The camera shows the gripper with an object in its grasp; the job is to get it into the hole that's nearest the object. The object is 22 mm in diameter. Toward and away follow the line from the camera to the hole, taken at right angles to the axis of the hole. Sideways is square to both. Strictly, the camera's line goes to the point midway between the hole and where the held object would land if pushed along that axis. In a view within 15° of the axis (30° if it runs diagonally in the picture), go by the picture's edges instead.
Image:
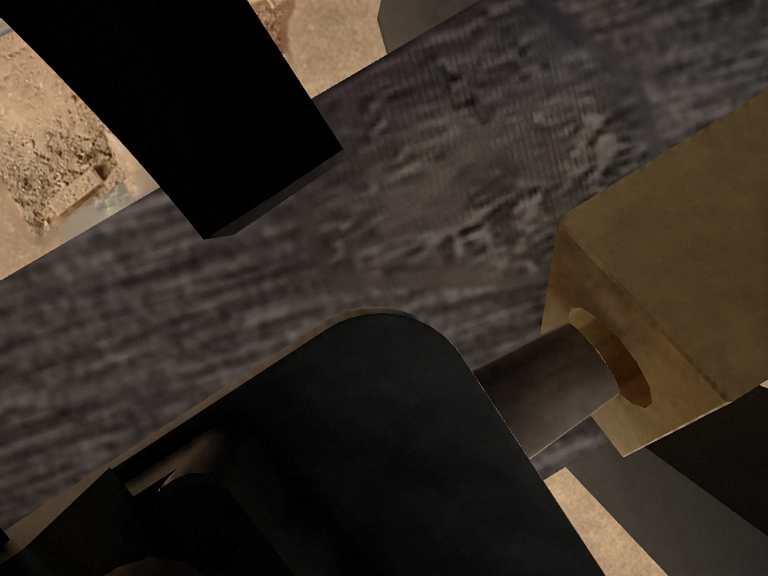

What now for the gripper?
Swing the object's back end 6° to the near side, pivoting on its leading end. Move the object 7.5 mm to the far side. Then guide it straight in.
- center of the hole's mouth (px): (607, 356)
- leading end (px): (599, 352)
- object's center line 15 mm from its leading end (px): (538, 389)
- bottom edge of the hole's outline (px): (646, 408)
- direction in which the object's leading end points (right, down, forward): [0.83, -0.55, -0.09]
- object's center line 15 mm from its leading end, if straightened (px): (539, 389)
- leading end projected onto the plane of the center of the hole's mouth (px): (611, 344)
